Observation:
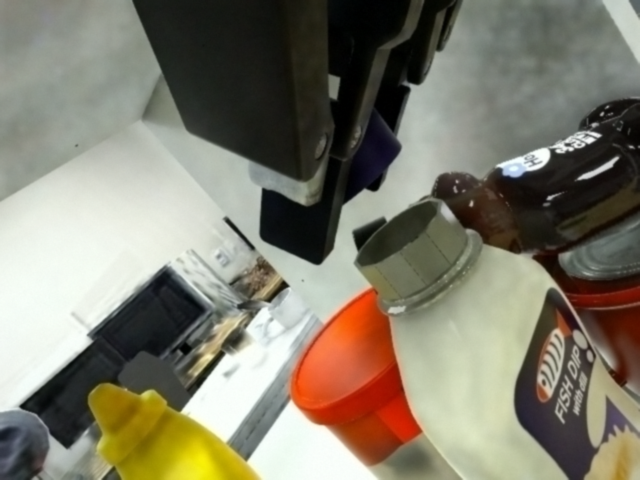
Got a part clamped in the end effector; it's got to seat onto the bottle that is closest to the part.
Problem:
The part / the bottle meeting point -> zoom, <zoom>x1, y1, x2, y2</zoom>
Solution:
<zoom>270, 120, 470, 320</zoom>
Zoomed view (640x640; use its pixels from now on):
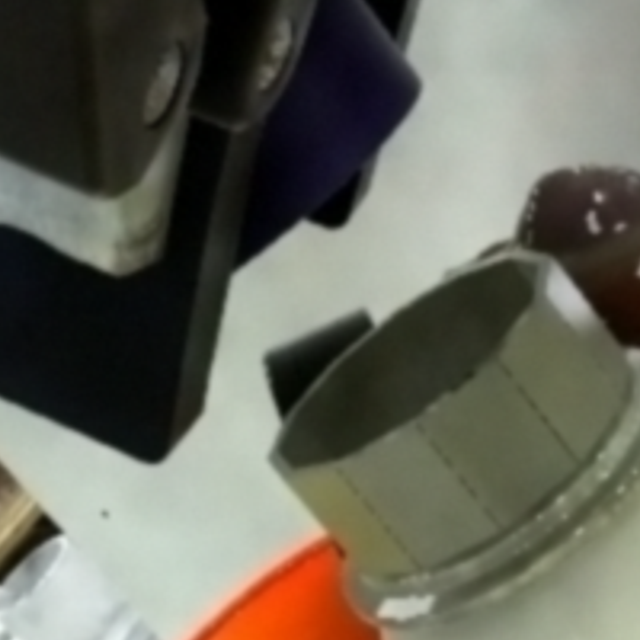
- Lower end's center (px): [257, 212]
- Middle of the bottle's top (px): [403, 360]
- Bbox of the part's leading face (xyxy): [99, 84, 426, 342]
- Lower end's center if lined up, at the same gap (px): [273, 199]
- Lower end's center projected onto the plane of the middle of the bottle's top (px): [386, 371]
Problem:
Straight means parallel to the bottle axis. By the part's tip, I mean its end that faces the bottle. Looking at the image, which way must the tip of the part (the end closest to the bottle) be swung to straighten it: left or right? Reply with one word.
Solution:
right
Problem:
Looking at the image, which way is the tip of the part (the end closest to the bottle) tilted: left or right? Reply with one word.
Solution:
left
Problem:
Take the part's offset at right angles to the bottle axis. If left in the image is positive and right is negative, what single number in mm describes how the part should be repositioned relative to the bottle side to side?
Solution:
-2.0 mm
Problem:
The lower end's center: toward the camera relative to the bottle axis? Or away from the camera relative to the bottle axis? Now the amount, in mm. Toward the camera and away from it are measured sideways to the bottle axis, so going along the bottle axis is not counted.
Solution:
Away, 0.5 mm
